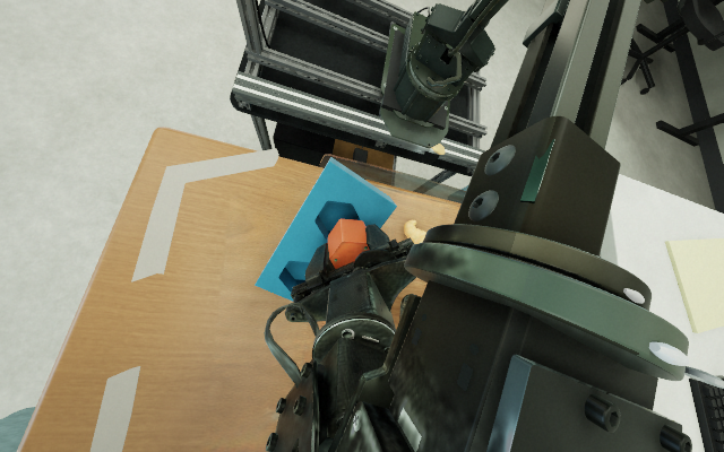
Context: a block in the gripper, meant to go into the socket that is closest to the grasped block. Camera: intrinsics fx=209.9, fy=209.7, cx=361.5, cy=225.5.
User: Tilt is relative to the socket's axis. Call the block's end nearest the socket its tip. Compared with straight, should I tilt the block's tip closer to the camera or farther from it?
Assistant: Farther from the camera.
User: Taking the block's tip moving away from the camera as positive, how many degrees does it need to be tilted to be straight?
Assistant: 5.9°
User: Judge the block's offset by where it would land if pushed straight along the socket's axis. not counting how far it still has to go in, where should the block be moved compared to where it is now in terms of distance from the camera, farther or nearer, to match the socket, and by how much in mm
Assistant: nearer, 14.2 mm
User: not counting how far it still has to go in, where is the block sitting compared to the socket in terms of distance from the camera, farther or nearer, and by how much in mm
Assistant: farther, 14.2 mm
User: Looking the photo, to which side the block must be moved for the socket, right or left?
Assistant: Left
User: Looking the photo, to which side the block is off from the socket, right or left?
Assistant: Right
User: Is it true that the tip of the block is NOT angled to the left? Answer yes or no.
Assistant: no
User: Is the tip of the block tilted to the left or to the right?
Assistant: The tip is tilted to the left.
